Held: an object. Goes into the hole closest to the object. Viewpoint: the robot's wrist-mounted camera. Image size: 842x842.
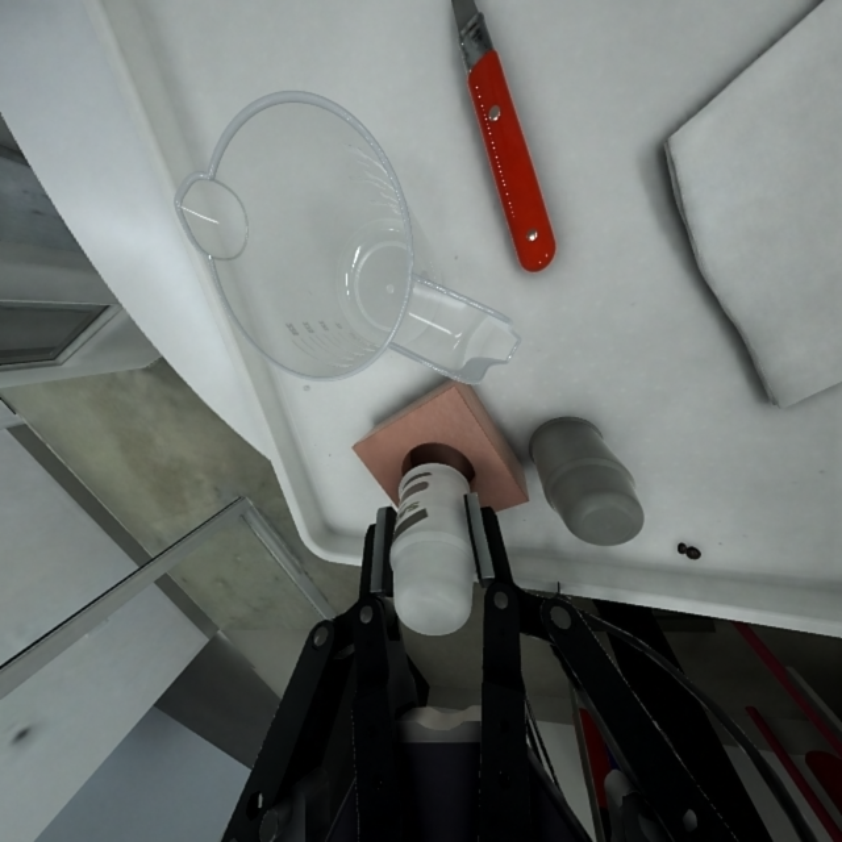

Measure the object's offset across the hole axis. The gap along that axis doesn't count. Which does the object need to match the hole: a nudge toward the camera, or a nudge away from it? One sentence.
It needs a nudge toward the camera.
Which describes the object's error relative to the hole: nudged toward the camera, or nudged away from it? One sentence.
It's nudged away from the camera.
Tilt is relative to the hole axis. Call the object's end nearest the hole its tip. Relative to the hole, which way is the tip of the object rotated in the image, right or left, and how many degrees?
Left, 12 degrees
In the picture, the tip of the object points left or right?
left
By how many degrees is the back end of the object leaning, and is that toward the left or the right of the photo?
12°, toward the right.
